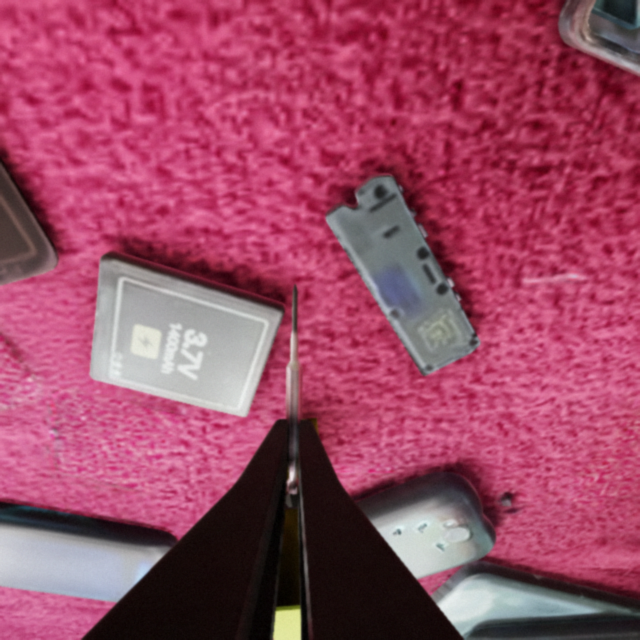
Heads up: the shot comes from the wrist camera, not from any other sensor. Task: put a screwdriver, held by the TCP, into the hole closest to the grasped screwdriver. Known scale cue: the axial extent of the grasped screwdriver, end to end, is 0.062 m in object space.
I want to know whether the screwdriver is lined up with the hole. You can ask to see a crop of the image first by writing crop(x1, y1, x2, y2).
crop(220, 390, 360, 530)
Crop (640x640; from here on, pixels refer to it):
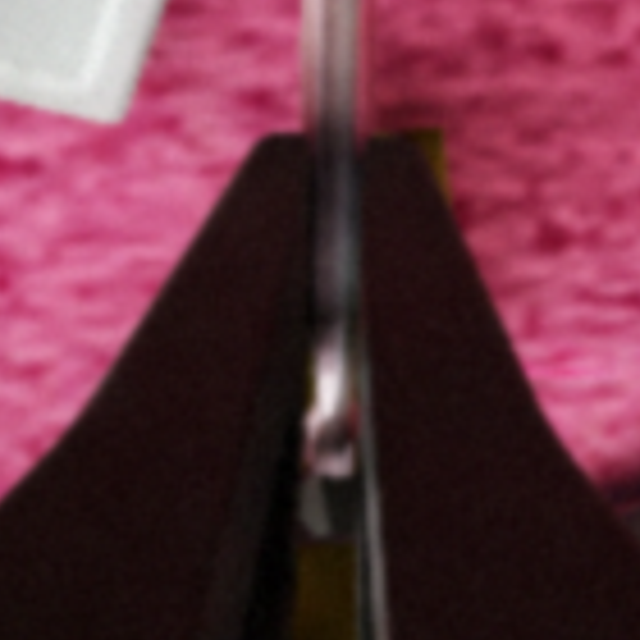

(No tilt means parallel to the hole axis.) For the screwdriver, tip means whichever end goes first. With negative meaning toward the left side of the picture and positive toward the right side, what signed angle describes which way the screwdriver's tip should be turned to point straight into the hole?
+10°

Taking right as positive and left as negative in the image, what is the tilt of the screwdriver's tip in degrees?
-10°

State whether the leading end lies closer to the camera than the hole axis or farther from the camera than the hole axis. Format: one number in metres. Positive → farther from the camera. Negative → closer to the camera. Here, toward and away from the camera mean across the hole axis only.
0.000

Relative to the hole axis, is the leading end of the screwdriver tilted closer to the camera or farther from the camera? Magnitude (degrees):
Closer, 13°

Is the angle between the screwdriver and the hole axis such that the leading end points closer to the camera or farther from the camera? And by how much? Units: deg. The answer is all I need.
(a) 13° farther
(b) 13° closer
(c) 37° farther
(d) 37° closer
b

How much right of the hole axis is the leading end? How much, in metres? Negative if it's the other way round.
0.000

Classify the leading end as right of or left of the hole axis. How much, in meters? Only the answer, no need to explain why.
0.000 m

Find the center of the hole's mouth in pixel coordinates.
[337, 498]

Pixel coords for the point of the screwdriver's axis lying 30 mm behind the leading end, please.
[337, 40]

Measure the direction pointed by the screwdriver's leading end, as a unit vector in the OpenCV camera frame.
[-0.02, 0.97, 0.24]

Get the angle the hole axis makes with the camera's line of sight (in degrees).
36°

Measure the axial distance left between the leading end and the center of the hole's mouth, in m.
0.003 m

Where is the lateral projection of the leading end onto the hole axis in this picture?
[330, 467]

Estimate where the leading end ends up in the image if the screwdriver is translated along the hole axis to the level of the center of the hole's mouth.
[341, 492]

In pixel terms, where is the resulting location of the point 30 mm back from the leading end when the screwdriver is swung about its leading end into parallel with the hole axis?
[267, 120]
